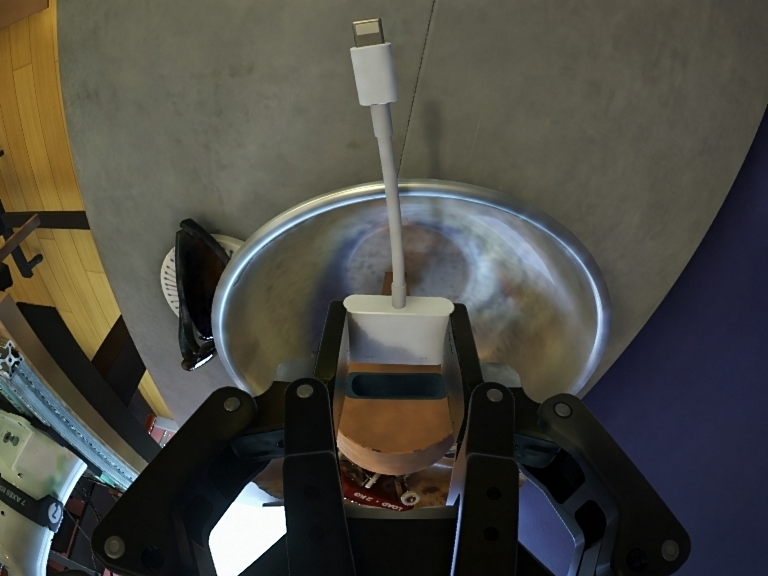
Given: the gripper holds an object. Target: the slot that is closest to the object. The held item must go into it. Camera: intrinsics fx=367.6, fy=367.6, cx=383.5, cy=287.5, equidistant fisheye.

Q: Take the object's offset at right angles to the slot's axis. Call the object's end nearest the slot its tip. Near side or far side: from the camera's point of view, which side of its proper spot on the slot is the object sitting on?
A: Near side
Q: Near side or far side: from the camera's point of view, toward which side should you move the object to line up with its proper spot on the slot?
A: Far side
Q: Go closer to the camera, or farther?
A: Farther.
